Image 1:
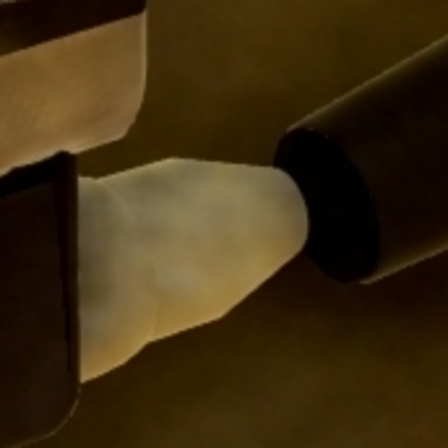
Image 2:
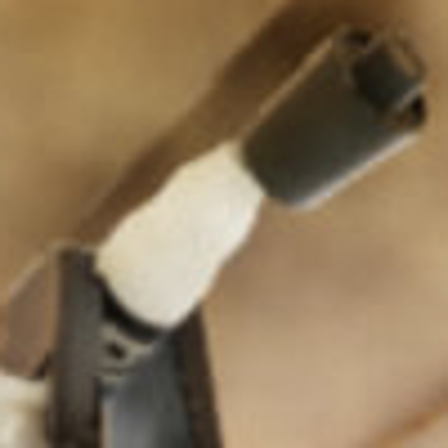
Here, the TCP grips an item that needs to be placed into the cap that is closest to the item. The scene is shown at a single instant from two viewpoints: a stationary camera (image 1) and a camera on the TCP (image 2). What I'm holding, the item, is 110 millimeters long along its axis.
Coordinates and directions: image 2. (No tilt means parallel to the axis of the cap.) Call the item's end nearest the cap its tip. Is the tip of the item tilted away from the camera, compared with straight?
Yes

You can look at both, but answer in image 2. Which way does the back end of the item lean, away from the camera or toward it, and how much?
Toward the camera, 7.0 degrees.

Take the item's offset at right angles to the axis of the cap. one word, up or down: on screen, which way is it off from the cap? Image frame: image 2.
up

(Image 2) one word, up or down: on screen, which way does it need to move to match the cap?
down

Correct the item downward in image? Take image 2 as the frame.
Yes

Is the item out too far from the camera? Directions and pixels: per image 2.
No

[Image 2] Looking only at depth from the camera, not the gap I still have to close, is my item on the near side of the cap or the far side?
It's on the near side.

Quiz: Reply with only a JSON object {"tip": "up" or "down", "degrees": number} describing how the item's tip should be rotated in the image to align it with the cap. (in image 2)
{"tip": "down", "degrees": 6.7}

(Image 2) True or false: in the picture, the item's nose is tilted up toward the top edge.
True
